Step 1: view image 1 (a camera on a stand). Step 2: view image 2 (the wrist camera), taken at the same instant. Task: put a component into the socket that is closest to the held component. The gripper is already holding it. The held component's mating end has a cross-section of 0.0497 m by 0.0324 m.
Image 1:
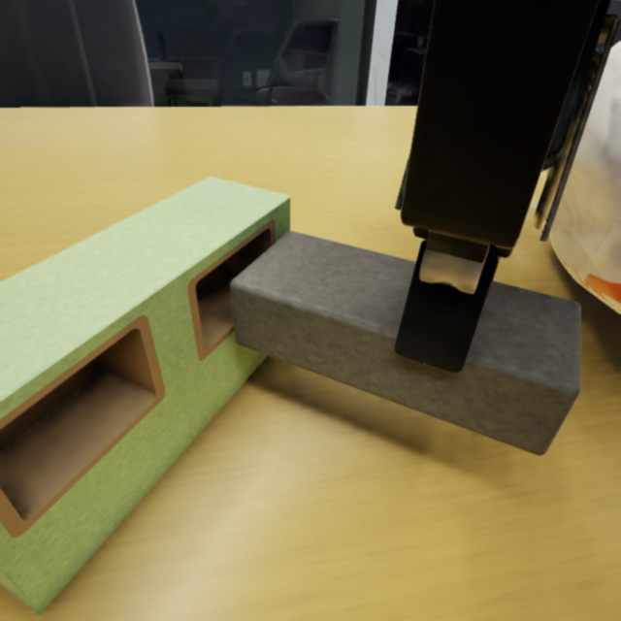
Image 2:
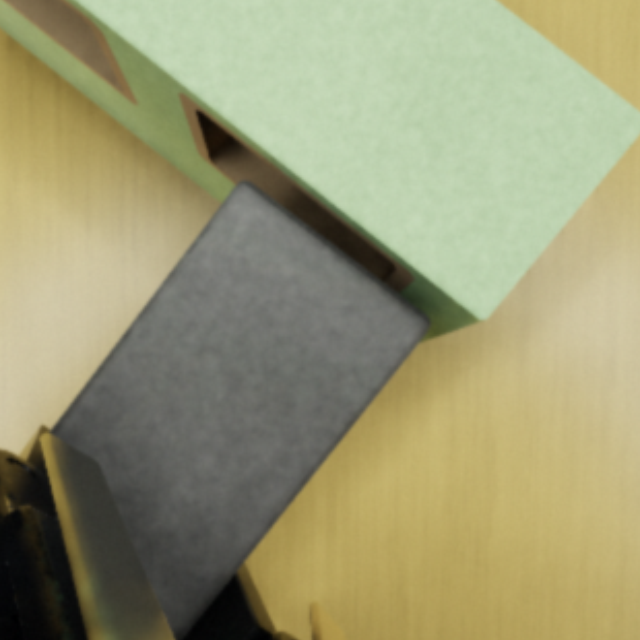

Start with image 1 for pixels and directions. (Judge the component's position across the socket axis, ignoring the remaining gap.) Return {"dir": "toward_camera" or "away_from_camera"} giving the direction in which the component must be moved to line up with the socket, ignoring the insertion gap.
{"dir": "toward_camera"}

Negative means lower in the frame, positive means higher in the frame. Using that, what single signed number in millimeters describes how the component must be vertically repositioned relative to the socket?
-4 mm
